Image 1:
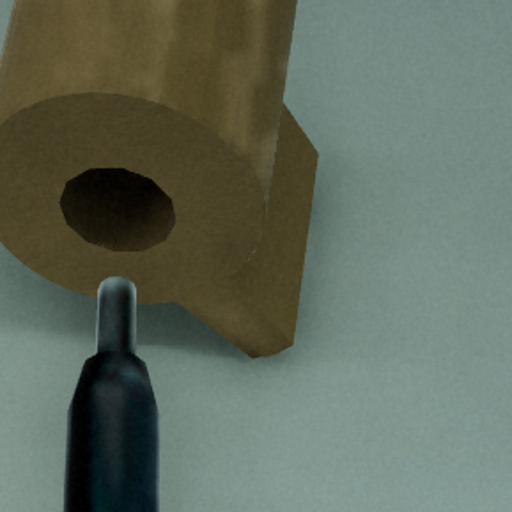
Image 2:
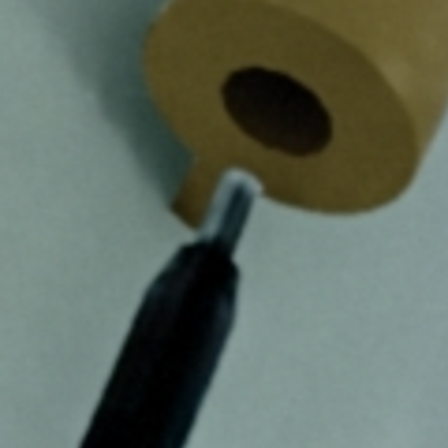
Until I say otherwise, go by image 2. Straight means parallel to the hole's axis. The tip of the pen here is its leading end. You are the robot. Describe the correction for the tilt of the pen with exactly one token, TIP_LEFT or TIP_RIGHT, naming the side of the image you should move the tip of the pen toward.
TIP_RIGHT

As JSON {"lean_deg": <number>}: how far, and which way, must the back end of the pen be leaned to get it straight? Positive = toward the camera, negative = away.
{"lean_deg": 3.7}

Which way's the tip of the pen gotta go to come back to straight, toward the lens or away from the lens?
Away

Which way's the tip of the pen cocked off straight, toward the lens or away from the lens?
Toward

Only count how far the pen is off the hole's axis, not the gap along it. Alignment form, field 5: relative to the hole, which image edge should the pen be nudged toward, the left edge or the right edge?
Left edge

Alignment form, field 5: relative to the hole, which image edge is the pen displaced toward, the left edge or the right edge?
Right edge

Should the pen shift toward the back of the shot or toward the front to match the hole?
Toward the front
